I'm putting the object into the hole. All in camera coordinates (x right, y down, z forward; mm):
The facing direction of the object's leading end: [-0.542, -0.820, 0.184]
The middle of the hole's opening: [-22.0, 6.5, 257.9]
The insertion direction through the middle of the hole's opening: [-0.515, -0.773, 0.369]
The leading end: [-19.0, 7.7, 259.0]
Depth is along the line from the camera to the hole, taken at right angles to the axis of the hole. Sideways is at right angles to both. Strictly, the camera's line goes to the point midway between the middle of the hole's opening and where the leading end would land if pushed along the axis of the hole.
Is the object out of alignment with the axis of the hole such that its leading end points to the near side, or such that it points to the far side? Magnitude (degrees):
11° to the near side

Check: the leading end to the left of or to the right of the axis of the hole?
Right

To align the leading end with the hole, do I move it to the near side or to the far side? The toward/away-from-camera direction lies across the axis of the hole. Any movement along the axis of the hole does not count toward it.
Near side

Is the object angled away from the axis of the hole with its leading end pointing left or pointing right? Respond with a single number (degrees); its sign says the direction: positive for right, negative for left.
-1
